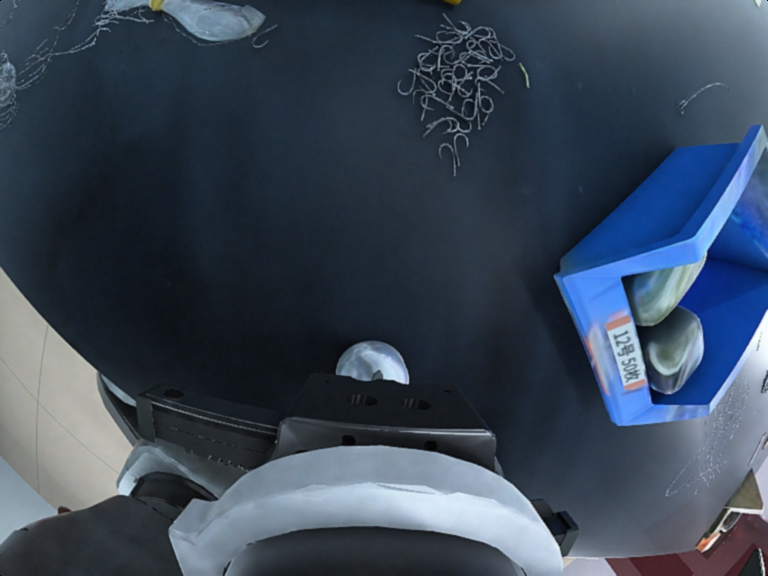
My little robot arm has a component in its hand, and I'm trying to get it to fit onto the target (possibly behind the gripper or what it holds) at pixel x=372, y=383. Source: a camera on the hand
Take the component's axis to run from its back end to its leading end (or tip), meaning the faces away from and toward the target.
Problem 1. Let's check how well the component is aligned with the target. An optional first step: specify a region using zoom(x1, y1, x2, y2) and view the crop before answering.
zoom(330, 310, 460, 440)
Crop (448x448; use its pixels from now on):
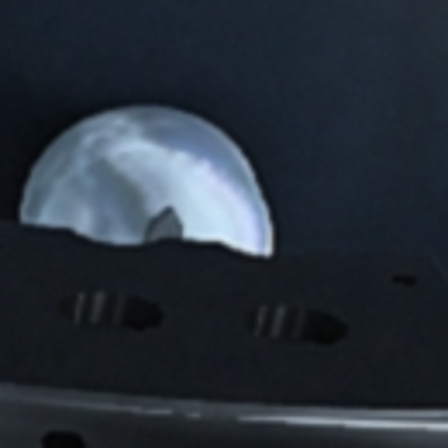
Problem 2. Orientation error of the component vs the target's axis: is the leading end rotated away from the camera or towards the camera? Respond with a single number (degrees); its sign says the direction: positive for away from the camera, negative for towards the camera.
1
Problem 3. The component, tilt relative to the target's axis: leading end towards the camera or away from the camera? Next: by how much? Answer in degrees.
away, 1°
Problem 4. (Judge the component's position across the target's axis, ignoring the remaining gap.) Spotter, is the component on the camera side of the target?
Yes
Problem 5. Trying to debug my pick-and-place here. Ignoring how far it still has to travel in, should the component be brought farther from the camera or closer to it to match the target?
Farther
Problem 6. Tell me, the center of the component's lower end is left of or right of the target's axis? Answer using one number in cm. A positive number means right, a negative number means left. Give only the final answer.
0.06
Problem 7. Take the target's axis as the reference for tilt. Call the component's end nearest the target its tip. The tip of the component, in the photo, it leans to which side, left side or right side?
right
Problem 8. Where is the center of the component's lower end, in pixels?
(154, 264)
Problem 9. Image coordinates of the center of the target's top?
(147, 254)
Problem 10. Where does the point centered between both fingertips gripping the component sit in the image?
(151, 282)
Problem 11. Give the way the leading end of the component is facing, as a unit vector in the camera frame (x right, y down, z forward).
[0.01, -0.21, 0.98]
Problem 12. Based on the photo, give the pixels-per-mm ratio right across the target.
7.0
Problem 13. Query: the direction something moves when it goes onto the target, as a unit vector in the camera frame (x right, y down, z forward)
[-0.12, -0.22, 0.97]
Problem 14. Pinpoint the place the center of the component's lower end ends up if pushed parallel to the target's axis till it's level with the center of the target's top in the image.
(149, 238)
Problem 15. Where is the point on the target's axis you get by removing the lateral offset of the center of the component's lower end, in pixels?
(152, 280)
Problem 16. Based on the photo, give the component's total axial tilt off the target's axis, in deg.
7°
